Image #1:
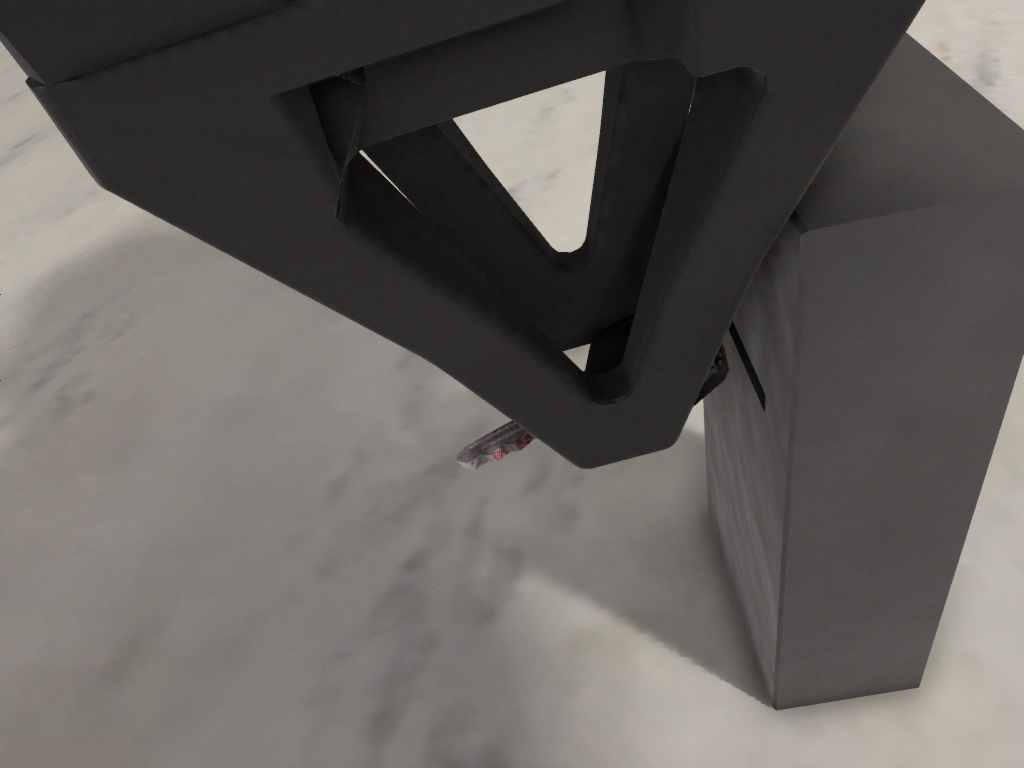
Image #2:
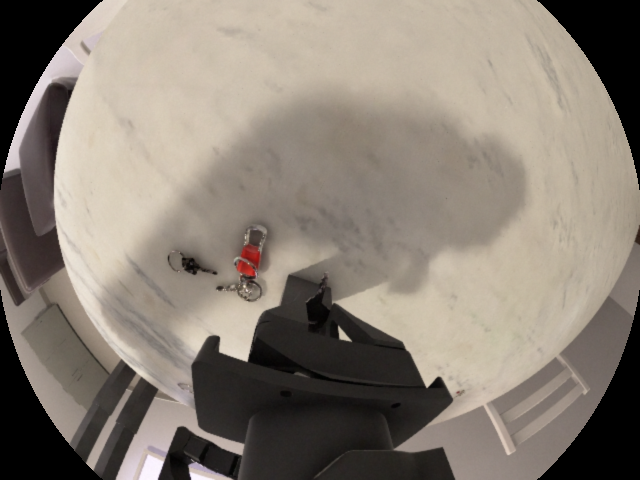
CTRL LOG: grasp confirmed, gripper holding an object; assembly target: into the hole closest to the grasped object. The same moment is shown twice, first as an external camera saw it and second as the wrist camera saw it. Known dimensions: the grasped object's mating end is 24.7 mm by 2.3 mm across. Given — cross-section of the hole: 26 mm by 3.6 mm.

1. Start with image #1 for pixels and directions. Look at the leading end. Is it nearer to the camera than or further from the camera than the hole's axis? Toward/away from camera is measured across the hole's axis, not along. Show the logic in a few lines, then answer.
Image #1: leading end at (716, 331), hole at (737, 341)
Image #2: leading end at (308, 326), hole at (304, 327)
Let g be the gap along the axis, d the offset away from image #1's camera, and s the offset downward in image #1
s ≈ -2.1 mm
In image #1 it looks 2.7 mm out along the axis: 0.98 g + 0.2 d = 2.7
In image #2 it looks 2.7 mm across the axis (right is positive): 0.57 d - 0.82 s = 2.7
Solving: g = 2.4 mm, d = 1.7 mm
Answer: Further

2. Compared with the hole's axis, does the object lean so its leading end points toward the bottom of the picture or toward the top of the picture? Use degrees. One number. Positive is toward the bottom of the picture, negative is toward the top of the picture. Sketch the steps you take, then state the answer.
Leading end at (716, 331)
30 mm back along its center line: (541, 419)
If it were straight, that would be at (516, 370)
The difference has a component of 54.5 px toward the bottom of the picture
At about 6.52 px/mm, that's 54.5 / 6.52 = 8.4 mm
Its rear end leans asin(8.4 / 30) = 16° that way, so its leading end points toward the top of the picture
Answer: -16

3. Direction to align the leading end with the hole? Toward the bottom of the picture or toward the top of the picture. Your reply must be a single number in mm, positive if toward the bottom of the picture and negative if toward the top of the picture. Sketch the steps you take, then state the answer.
Leading end at (716, 331), hole at (737, 341)
Gap along the axis ≈ 2.4 mm
Pushed straight in, it lands at (732, 328)
Its miss has a component of 14.5 px toward the top of the picture
Scale that way ≈ 6.87 px/mm
Offset = 14.5 / 6.87 = 2.1 mm
Answer: 2.1

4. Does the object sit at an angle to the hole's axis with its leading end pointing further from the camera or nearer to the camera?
Nearer

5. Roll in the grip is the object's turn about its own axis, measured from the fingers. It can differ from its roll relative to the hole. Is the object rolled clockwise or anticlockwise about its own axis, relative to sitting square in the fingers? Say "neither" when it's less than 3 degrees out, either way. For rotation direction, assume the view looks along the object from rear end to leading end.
neither

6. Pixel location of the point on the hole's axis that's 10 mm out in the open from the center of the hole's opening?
(669, 355)

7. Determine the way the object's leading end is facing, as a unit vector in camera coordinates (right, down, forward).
[0.84, -0.45, -0.30]

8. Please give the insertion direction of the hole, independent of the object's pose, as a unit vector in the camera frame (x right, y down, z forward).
[0.98, -0.19, -0.07]

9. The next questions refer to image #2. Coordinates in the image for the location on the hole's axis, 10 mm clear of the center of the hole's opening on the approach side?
(308, 319)

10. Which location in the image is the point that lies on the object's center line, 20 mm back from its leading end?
(316, 303)

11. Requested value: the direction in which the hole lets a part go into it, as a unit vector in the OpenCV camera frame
[-0.35, 0.87, 0.35]

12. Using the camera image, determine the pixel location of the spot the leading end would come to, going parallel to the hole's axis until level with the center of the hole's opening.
(307, 328)

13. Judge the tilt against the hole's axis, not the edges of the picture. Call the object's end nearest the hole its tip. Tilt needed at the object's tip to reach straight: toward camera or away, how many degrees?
Away, 20°
